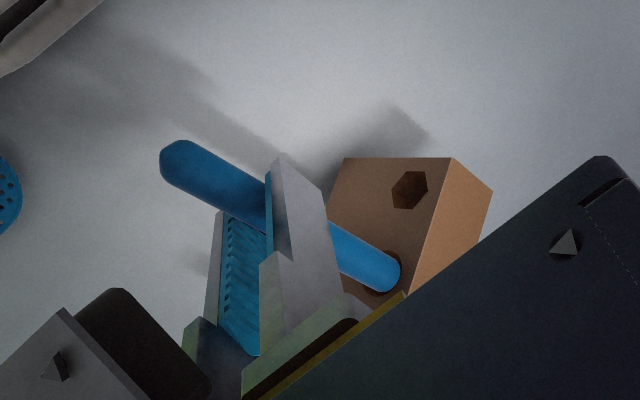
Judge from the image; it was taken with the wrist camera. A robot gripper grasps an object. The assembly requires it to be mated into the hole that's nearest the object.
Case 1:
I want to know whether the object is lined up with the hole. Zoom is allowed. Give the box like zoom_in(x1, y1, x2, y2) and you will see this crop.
zoom_in(300, 210, 440, 350)
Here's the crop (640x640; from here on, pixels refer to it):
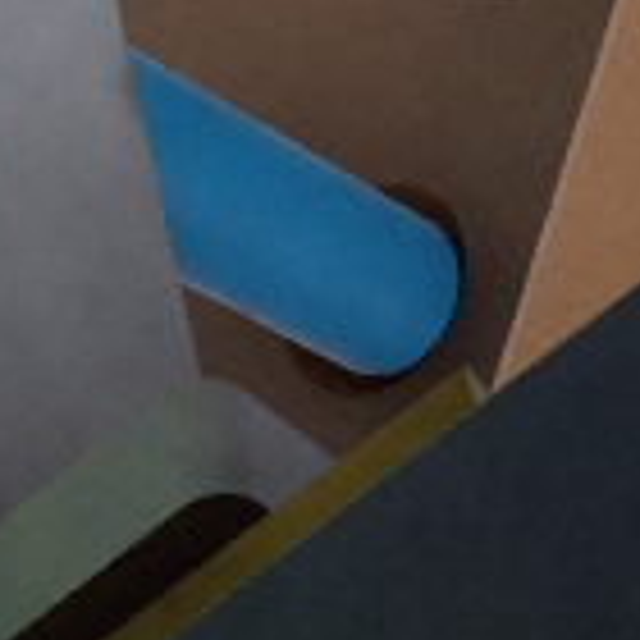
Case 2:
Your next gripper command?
Shift the object 3.1 mm away from the viewer. Then guide it straight in.
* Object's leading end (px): (391, 296)
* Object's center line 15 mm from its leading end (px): (267, 228)
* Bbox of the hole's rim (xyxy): [283, 183, 465, 397]
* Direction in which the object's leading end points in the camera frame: [0.64, 0.39, 0.66]
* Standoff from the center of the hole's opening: 1.1 mm
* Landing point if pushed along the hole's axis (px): (400, 301)
